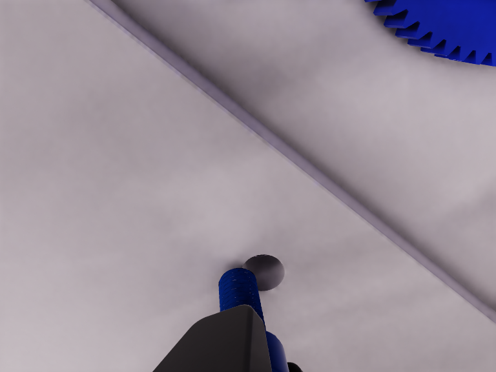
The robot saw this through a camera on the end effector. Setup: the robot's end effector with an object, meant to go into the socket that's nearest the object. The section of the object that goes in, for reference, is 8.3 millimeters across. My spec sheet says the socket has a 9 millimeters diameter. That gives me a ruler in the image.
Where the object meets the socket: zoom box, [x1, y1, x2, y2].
[170, 202, 340, 372]
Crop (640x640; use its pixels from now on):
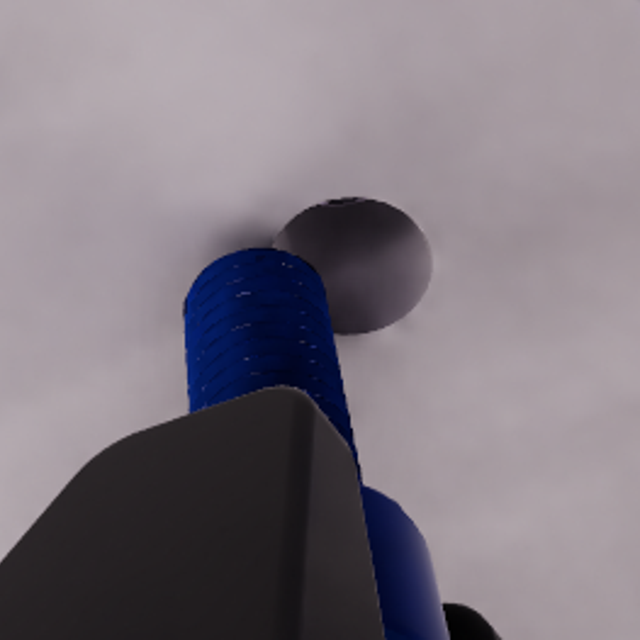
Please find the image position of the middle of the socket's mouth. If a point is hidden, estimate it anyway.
(350, 269)
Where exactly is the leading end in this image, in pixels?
(255, 301)
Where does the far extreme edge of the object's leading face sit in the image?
(259, 360)
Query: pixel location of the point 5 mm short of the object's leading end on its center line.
(261, 359)
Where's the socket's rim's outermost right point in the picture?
(431, 265)
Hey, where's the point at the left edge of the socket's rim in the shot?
(269, 274)
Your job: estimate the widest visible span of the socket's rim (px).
160 px
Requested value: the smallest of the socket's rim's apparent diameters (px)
132 px
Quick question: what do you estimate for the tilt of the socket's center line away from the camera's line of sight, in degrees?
36°
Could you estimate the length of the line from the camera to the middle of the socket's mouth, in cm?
8.6 cm
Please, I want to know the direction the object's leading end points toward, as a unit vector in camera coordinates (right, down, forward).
[-0.09, -0.39, 0.92]
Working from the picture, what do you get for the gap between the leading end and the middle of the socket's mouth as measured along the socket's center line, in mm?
1.3 mm
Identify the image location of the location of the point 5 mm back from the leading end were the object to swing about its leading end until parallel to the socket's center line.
(255, 359)
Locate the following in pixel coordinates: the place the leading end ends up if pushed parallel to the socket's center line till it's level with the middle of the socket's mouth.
(254, 288)
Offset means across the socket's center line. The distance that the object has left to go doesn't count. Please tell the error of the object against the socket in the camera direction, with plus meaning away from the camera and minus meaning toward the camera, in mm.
+0.9 mm
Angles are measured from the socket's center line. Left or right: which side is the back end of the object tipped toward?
Right
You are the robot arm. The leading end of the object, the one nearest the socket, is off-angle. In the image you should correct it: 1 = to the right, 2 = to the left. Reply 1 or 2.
1
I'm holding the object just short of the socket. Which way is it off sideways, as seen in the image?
Left.
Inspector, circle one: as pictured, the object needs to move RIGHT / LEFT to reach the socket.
Right
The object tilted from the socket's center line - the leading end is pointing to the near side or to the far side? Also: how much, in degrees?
0°
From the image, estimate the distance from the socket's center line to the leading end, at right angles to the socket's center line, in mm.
5.6 mm
